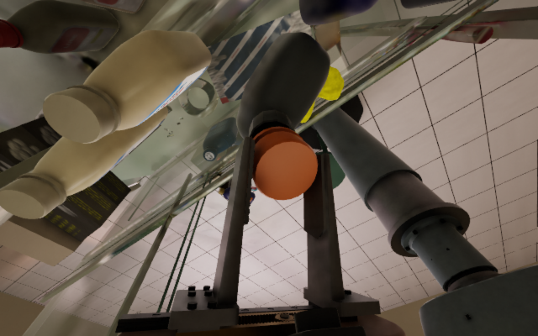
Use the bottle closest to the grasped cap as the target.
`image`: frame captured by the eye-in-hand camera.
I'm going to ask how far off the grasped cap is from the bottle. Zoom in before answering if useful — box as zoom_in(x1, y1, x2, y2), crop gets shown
zoom_in(210, 90, 310, 190)
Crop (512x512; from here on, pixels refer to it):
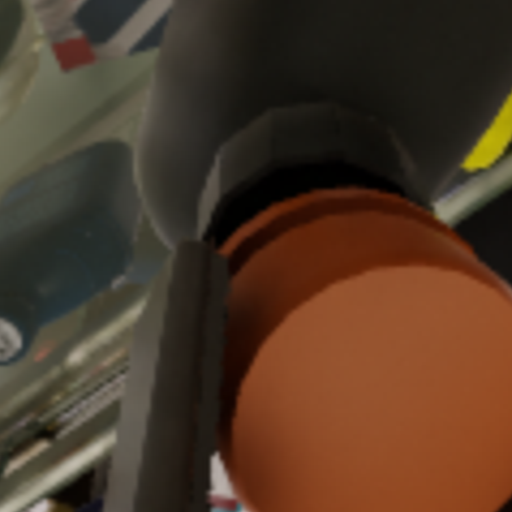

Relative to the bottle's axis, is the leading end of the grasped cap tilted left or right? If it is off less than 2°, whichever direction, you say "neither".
Left

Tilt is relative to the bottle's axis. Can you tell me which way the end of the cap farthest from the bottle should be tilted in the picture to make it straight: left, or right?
Left

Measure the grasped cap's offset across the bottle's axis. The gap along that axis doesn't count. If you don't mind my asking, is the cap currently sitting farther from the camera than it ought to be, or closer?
farther

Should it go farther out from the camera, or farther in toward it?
Farther in toward the camera, 3.4 mm.

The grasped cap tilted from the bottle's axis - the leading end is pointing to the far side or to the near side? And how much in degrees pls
Far side, 6.8°

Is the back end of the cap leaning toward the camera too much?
Yes
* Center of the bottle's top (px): (320, 272)
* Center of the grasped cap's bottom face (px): (338, 343)
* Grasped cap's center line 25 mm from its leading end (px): (387, 413)
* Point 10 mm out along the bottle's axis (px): (324, 301)
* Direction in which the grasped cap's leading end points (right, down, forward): [-0.22, -0.40, 0.89]
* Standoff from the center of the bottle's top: 0.0173 m
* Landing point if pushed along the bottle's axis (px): (329, 290)
